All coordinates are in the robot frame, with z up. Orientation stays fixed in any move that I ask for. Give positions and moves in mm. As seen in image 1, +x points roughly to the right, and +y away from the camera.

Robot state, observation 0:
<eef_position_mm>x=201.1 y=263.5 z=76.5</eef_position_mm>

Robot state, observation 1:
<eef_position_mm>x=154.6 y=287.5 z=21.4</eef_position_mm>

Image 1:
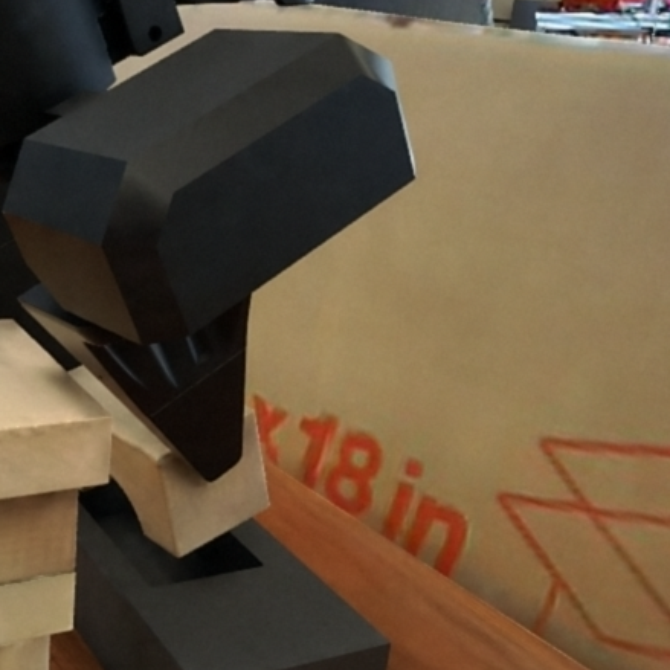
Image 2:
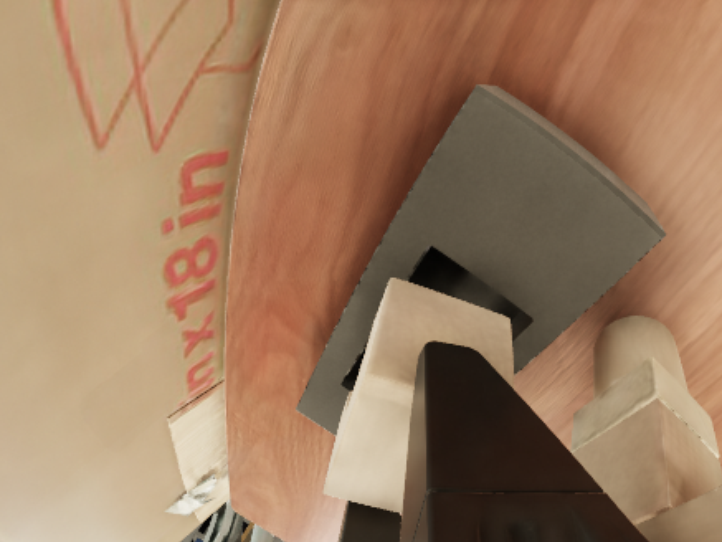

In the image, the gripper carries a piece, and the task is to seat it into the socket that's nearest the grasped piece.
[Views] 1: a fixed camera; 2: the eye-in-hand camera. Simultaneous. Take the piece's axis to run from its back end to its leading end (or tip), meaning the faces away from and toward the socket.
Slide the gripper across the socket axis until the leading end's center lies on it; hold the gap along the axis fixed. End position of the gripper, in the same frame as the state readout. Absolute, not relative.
x=154.4 y=287.3 z=21.4
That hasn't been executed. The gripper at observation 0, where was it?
x=201.1 y=263.5 z=76.5
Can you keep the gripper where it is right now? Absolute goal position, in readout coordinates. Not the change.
x=154.6 y=287.5 z=21.4
